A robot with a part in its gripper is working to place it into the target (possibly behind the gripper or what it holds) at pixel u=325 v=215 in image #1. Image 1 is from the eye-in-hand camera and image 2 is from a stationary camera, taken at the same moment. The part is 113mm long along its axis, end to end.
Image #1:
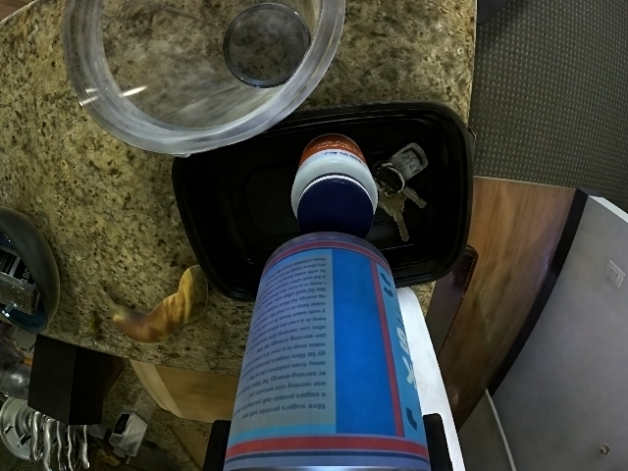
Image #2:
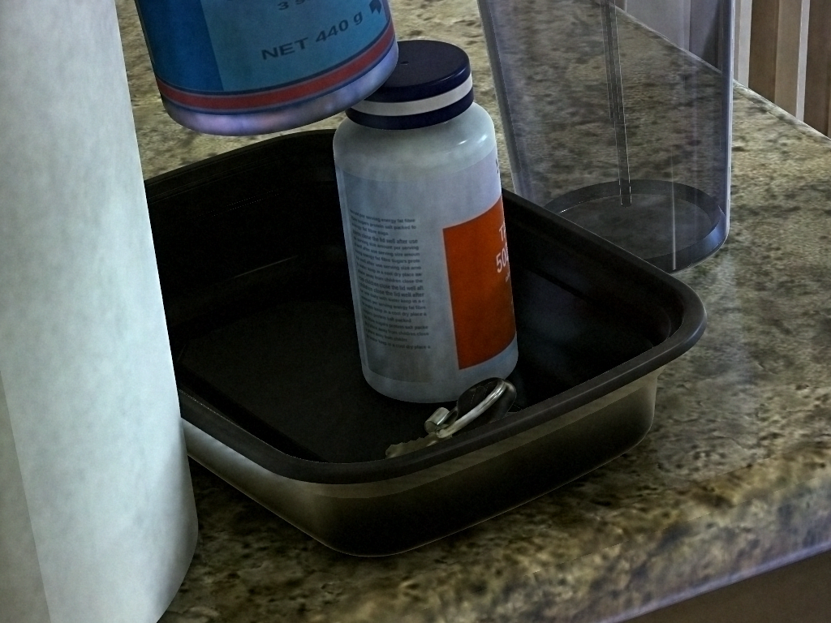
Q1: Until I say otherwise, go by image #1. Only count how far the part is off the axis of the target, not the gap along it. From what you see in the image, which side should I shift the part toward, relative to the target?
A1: The left
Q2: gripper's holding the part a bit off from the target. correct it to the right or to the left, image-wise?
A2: to the left
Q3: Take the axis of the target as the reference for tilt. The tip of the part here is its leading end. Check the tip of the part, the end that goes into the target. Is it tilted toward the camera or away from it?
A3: Toward the camera
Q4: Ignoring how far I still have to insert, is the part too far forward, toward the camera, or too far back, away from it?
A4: It's too far back.
